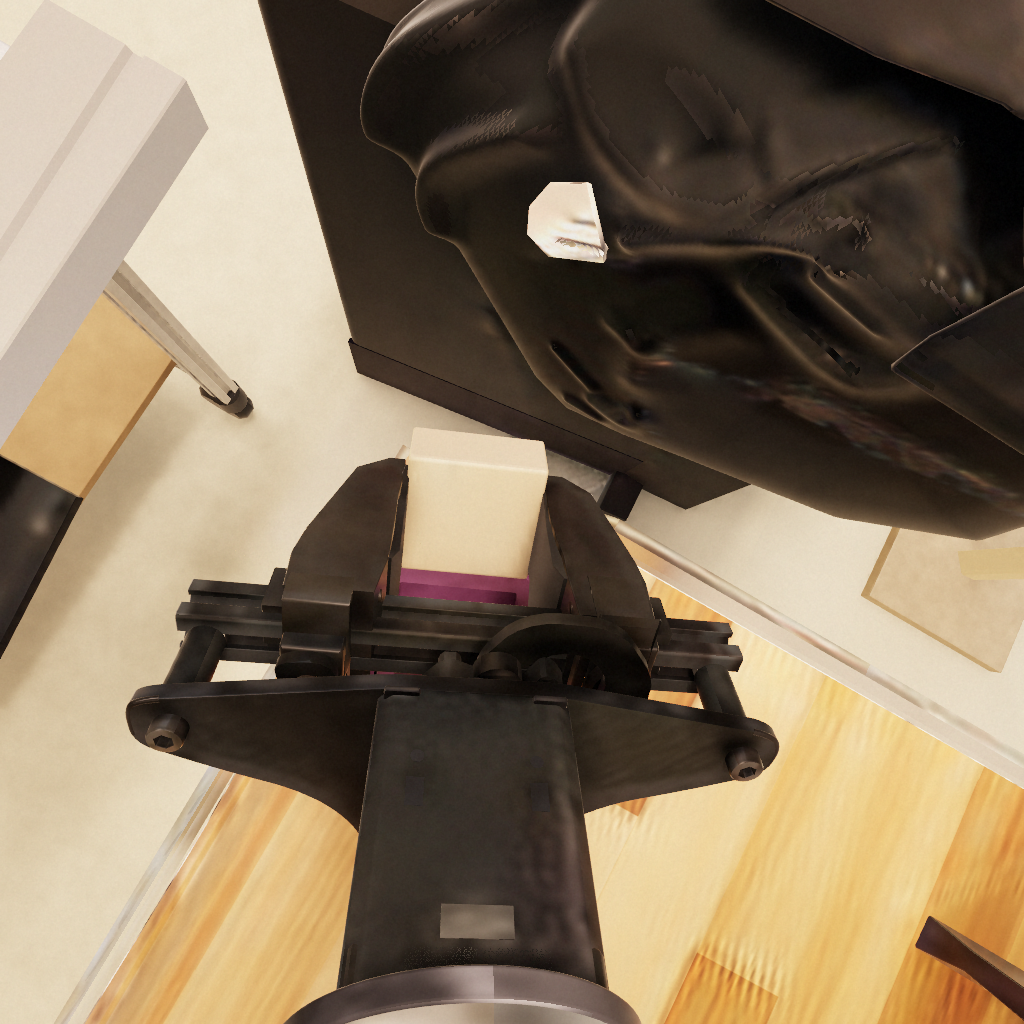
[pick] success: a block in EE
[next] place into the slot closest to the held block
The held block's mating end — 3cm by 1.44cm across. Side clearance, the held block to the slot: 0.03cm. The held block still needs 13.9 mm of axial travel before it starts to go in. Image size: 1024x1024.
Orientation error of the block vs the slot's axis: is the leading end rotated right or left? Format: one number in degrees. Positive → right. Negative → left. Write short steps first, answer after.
Leading end at (464, 557)
30 mm back along its center line: (479, 450)
If it were straight, that would be at (480, 443)
The difference has a component of 0.2 px left
At about 4.51 px/mm, that's 0.2 / 4.51 = 0.0 mm
Its back end leans asin(0.0 / 30) = 0° that way
Answer: 0

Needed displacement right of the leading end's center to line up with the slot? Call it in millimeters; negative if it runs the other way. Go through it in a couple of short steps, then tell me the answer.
Leading end at (464, 557), slot at (458, 604)
Gap along the axis ≈ 13.9 mm
Pushed straight in, it lands at (458, 603)
Its miss has a component of 0.6 px left
Scale that way ≈ 3.97 px/mm
Offset = 0.6 / 3.97 = 0.2 mm
Answer: 0.2

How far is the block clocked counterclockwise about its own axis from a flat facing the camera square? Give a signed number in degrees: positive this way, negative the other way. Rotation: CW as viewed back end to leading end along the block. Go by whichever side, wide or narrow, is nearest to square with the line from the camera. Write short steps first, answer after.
Across its leading end, its midline runs from (402, 551) to (525, 562)
Square to the camera, that would run from (403, 548) to (525, 565)
So it's rolled about 4° counterclockwise
Answer: 4

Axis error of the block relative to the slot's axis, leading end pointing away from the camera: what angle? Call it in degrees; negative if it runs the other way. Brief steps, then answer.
Leading end at (464, 557)
30 mm back along its center line: (479, 450)
If it were straight, that would be at (480, 443)
The difference has a component of 5.6 px toward the camera
At about 1.74 px/mm, that's 5.6 / 1.74 = 3.2 mm
Its back end leans asin(3.2 / 30) = 6° that way, so its leading end points away from the camera
Answer: 6

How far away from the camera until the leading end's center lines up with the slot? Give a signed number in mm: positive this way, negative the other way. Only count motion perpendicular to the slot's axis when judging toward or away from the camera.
-0.3

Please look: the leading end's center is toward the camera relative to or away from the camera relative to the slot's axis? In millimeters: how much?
away, 0.3 mm

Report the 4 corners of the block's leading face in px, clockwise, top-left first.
(405, 534), (523, 545), (526, 581), (400, 569)

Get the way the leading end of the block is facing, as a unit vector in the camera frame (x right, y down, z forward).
[-0.15, 0.82, 0.55]

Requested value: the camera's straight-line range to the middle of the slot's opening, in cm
18.0 cm
